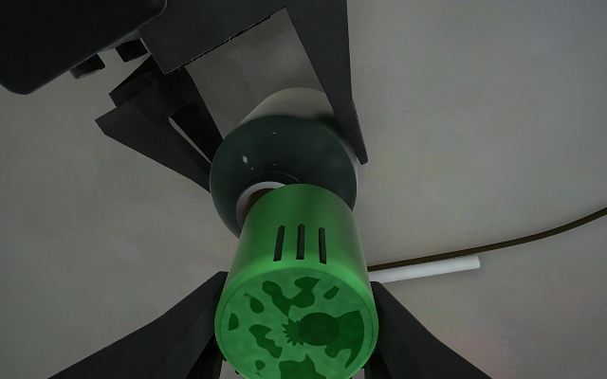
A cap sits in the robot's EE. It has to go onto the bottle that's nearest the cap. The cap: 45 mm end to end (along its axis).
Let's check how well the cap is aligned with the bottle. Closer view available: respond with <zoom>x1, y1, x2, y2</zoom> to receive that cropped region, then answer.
<zoom>150, 110, 400, 360</zoom>
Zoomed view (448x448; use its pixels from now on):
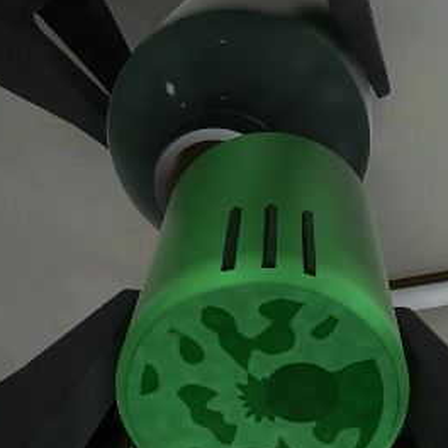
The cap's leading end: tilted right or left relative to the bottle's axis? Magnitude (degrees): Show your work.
Leading end at [270, 227]
30 mm back along its center line: [265, 327]
If it were straight, that would be at [248, 326]
The difference has a component of 16.9 px right
At about 7.05 px/mm, that's 16.9 / 7.05 = 2.4 mm
Its back end leans asin(2.4 / 30) = 5° that way, so its leading end points left
So: 5° left
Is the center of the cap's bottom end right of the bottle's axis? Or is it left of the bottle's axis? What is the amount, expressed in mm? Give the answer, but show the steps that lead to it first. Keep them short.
Leading end at [270, 227], bottle at [216, 191]
Gap along the axis ≈ 12.3 mm
Pushed straight on, it lands at [276, 197]
Its miss has a component of 59.1 px right
Scale that way ≈ 5.17 px/mm
Offset = 59.1 / 5.17 = 11.4 mm
So: 11.4 mm right
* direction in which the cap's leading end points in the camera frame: [0.02, -0.37, 0.93]
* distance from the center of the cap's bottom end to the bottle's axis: 11.7 mm
